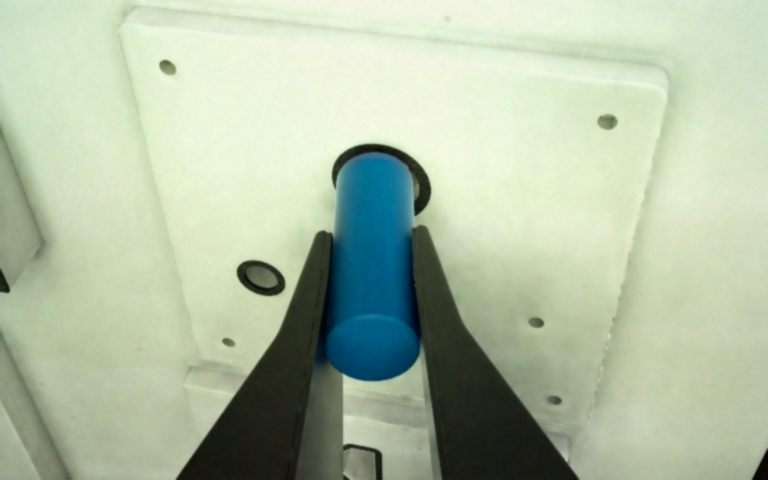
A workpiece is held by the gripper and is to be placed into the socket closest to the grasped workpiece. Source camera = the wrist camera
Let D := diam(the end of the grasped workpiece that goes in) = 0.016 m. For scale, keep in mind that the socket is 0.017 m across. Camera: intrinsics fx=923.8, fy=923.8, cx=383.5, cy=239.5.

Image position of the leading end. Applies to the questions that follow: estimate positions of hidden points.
x=374, y=182
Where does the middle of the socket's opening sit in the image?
x=380, y=184
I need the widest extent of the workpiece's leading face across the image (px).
76 px
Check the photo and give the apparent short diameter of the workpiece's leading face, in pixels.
62 px
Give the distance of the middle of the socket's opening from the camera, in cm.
20.3 cm
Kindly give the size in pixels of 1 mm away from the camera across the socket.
3.3
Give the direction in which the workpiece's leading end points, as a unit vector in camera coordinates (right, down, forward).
[0.00, -0.63, 0.78]
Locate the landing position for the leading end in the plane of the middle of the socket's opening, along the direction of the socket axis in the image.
x=382, y=162
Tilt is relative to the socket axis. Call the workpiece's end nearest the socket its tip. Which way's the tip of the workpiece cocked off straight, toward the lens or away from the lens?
Away
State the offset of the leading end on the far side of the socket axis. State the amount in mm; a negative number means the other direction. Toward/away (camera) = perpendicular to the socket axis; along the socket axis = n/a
-6
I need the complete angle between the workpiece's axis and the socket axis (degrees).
15°
